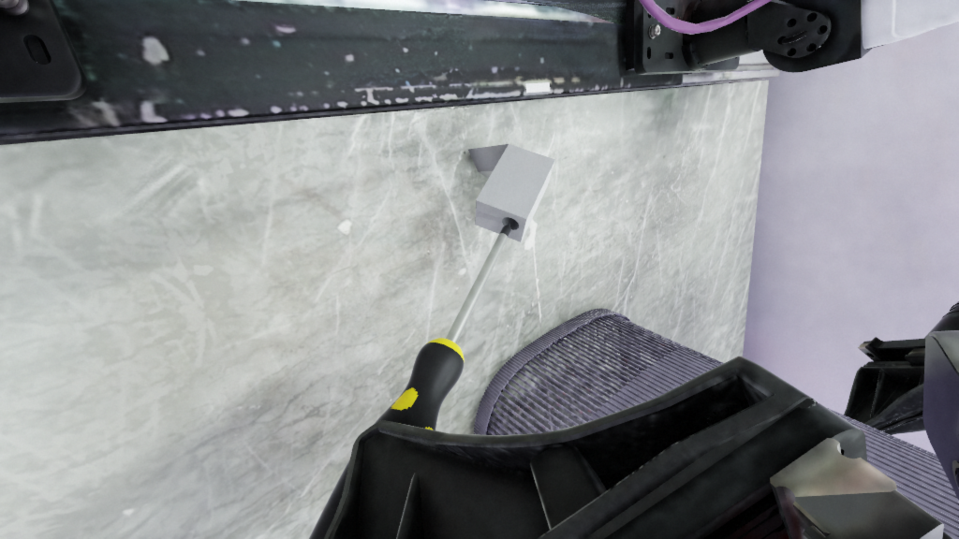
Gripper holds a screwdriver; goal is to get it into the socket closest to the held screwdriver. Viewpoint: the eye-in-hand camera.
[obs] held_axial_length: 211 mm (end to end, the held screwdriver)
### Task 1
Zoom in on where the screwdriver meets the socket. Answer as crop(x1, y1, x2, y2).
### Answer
crop(480, 170, 580, 270)
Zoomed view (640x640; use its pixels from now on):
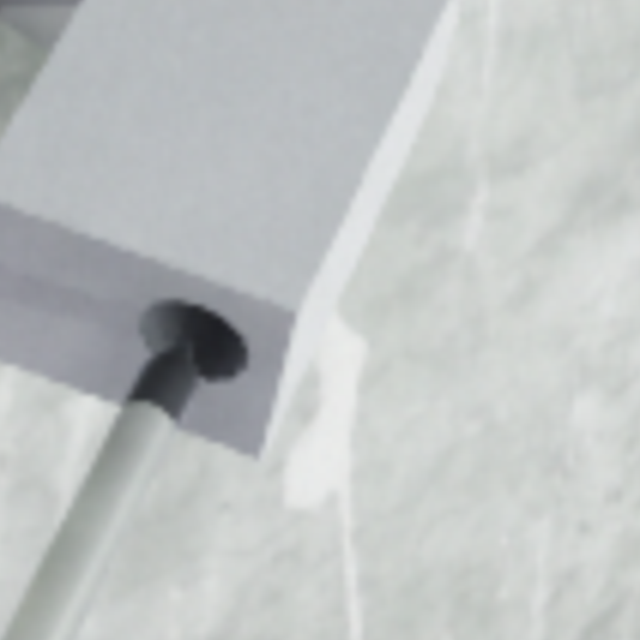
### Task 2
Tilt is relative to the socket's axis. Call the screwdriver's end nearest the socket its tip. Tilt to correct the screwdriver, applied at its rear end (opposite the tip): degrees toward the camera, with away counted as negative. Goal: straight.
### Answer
-15.0°
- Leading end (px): (186, 345)
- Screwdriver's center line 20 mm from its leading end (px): (127, 463)
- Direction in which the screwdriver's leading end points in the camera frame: [0.33, -0.65, 0.68]
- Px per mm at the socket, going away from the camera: 5.9
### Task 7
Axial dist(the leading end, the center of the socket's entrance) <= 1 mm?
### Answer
Yes
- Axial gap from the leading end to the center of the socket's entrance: 0.001 m
